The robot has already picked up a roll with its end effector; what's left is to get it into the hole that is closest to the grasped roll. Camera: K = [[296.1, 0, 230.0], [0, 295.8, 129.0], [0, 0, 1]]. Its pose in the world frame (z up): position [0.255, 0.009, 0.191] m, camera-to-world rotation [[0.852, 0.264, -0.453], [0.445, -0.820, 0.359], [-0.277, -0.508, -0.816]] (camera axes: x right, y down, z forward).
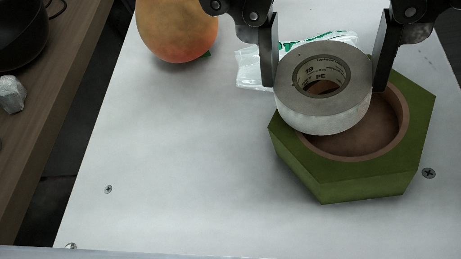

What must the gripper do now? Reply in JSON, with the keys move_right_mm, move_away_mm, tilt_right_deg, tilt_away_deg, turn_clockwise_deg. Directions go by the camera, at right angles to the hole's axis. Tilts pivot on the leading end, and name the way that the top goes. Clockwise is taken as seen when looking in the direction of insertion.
{"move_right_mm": 14.5, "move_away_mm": -10.7, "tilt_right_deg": -1, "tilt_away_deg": 1, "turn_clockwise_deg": 0}
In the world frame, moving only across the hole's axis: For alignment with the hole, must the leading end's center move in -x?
no
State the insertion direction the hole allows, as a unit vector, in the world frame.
[0.00, 0.00, -1.00]
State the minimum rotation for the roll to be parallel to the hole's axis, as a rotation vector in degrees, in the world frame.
[-1, -1, 0]
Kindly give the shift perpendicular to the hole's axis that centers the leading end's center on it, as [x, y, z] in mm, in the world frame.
[17.0, -6.0, 0.0]
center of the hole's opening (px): x=346, y=112
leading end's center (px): x=321, y=96
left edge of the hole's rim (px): x=296, y=112
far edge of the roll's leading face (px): x=322, y=62
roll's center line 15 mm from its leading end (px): x=320, y=81
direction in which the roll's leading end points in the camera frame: [0.27, 0.50, 0.83]
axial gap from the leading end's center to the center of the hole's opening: 1.1 mm
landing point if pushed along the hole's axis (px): x=321, y=97
